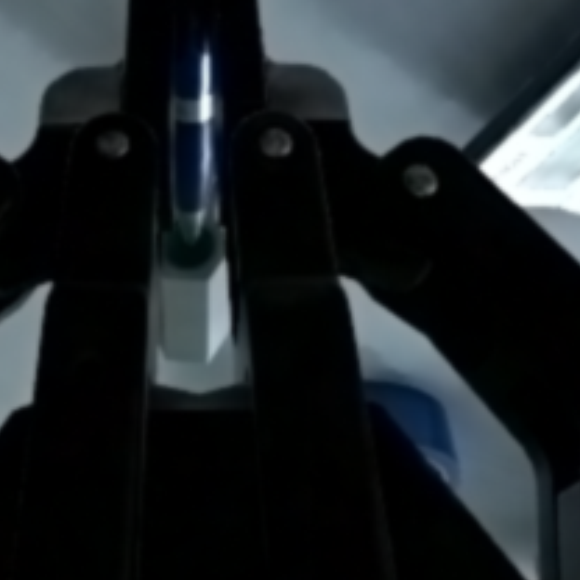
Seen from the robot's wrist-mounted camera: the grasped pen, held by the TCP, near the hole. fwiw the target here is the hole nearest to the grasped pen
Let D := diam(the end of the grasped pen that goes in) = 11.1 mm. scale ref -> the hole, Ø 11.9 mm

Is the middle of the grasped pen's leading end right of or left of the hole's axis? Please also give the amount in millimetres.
1 mm right
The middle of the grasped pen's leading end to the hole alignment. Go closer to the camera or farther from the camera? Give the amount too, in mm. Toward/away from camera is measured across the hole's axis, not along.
1 mm farther
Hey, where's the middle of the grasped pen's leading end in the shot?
[190, 240]
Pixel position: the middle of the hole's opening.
[188, 244]
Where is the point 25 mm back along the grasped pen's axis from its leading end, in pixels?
[190, 168]
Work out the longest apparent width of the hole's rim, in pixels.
52
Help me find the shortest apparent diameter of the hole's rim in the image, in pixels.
45
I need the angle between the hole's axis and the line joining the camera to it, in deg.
34
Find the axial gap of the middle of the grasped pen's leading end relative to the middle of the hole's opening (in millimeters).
3
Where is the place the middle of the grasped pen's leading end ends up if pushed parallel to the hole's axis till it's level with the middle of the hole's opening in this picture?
[191, 246]
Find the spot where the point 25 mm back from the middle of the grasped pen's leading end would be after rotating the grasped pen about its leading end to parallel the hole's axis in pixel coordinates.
[189, 168]
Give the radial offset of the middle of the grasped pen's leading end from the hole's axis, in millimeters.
1
